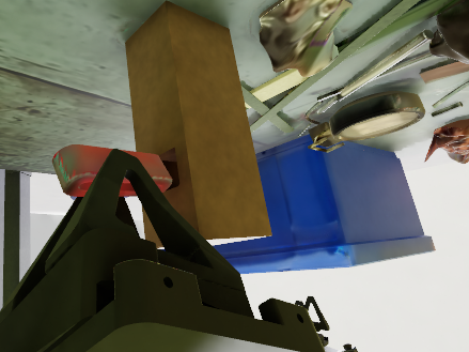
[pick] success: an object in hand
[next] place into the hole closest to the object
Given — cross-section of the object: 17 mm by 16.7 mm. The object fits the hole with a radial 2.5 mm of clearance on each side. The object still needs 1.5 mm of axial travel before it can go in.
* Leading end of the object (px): (162, 176)
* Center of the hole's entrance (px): (164, 171)
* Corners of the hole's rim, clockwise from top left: (151, 159), (174, 147), (180, 185), (155, 194)
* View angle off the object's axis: 42.2 degrees
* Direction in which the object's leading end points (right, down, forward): [0.70, 0.08, 0.71]
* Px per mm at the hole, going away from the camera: 1.1
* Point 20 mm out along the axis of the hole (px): (135, 168)
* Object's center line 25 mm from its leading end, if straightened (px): (124, 173)
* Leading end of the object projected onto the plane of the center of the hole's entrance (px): (164, 176)

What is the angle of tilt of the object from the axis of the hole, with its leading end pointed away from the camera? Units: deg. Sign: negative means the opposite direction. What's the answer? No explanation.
9.5

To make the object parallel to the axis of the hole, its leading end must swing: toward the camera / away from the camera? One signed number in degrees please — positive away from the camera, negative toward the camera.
-9.5

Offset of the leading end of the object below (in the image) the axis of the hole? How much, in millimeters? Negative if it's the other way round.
2.8

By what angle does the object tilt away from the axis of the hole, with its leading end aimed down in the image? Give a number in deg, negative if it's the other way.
-0.5

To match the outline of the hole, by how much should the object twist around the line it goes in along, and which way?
Clockwise, 24.4°.

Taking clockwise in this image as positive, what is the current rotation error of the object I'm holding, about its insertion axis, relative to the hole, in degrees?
-24.4°
